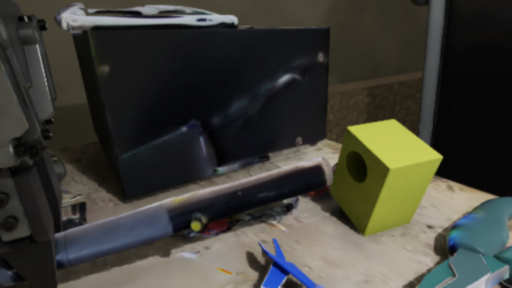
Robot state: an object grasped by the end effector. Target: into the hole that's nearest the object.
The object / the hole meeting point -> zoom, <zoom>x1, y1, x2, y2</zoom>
<zoom>240, 78, 450, 288</zoom>
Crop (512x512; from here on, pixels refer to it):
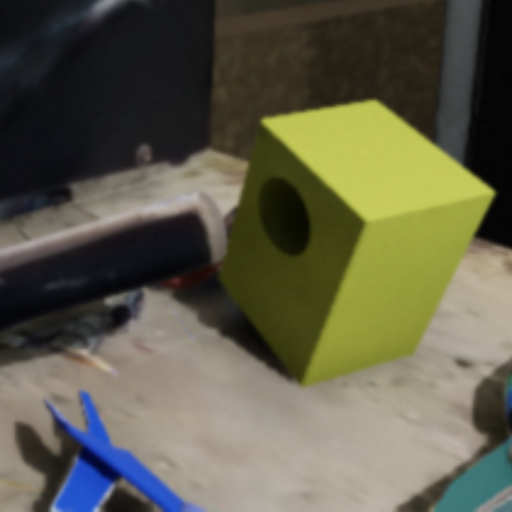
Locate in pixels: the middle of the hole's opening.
(283, 216)
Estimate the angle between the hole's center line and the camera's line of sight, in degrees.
55
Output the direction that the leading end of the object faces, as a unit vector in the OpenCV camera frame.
[0.93, -0.23, 0.30]
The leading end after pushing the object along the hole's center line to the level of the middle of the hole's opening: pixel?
(274, 212)
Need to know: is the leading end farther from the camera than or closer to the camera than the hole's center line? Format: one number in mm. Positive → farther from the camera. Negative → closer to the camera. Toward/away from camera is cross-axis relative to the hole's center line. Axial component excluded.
3.3
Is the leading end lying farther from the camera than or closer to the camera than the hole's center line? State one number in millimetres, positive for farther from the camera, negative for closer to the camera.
3.3
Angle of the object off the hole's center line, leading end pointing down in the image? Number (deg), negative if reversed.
-4
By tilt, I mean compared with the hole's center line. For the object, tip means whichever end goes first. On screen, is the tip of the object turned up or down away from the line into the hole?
up
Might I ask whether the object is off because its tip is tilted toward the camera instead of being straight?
Yes
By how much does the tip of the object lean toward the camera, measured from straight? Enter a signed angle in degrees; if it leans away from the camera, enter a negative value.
2°
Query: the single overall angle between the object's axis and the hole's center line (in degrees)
5
